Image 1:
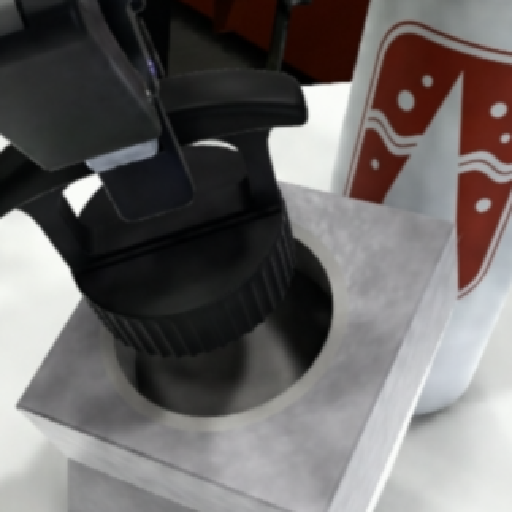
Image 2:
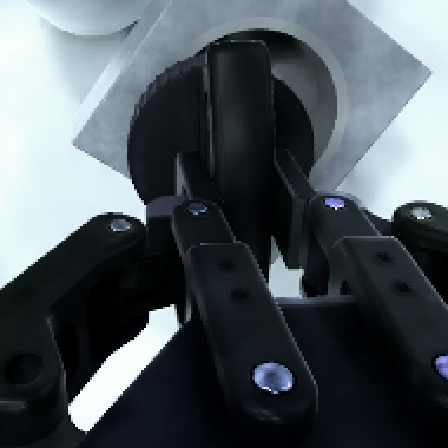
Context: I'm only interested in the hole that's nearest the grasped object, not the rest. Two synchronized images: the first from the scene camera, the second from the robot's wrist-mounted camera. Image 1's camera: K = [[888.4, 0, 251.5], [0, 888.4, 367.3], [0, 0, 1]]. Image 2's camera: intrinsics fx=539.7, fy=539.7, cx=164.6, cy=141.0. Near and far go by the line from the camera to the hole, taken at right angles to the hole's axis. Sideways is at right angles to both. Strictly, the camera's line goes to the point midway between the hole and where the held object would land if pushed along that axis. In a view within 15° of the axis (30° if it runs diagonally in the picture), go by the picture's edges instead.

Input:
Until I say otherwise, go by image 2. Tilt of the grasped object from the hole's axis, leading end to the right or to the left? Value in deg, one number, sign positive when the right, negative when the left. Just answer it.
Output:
4
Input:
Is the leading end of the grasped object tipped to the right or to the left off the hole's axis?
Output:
right
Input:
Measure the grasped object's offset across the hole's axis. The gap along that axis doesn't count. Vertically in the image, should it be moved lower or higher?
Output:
Higher
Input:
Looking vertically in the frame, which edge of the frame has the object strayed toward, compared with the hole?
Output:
The bottom edge
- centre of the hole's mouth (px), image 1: (220, 314)
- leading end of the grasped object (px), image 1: (193, 270)
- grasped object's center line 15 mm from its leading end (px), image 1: (179, 240)
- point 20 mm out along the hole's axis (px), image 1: (204, 279)
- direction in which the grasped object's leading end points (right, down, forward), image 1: [0.23, 0.52, 0.82]
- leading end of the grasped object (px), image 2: (213, 135)
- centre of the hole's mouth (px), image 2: (252, 118)
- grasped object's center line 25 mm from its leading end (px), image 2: (222, 159)
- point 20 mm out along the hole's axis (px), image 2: (266, 134)
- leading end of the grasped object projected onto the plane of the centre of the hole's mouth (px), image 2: (211, 132)
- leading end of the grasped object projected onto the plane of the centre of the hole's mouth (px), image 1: (197, 277)
